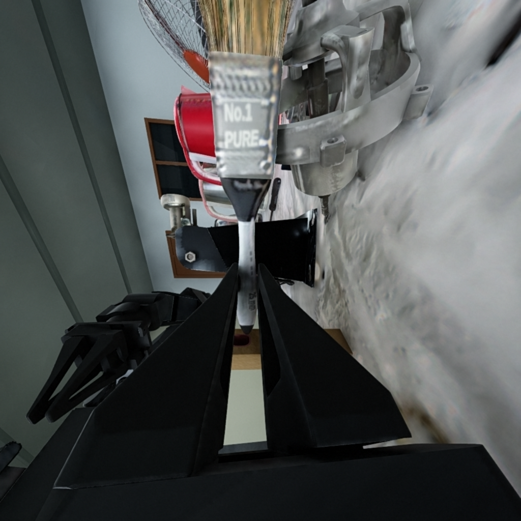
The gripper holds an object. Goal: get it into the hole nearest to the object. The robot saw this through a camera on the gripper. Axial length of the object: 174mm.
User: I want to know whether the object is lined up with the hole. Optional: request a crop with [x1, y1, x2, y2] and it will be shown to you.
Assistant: [190, 280, 290, 380]
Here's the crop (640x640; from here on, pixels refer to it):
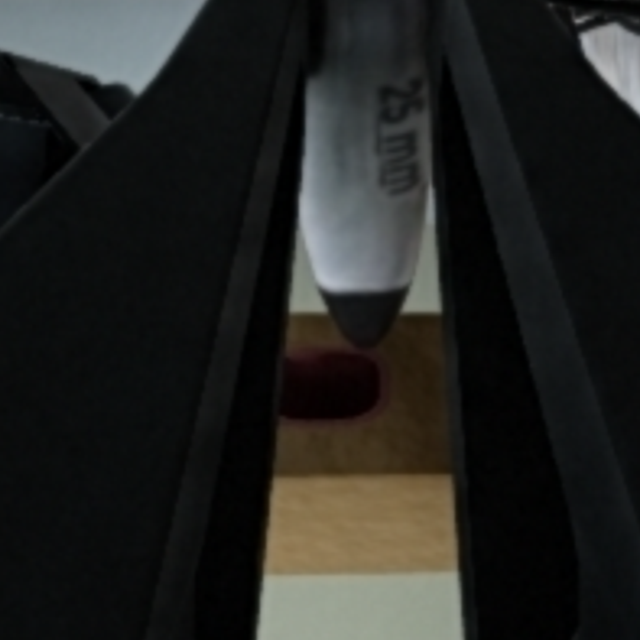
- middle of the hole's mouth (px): (324,385)
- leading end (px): (365,338)
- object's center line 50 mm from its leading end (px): (354,22)
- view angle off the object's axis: 35 degrees
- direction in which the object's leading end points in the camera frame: [-0.02, 0.86, 0.51]
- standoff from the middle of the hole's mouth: 4 mm
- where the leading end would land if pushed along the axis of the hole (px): (365,356)
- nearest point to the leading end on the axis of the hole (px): (324,367)

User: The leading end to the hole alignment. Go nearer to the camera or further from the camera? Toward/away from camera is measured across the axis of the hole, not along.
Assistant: nearer

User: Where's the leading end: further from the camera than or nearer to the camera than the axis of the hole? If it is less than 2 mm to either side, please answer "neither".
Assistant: further

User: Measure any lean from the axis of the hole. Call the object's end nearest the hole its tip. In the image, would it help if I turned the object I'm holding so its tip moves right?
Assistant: No

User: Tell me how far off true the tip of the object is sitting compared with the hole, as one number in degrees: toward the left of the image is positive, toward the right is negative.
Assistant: -2°
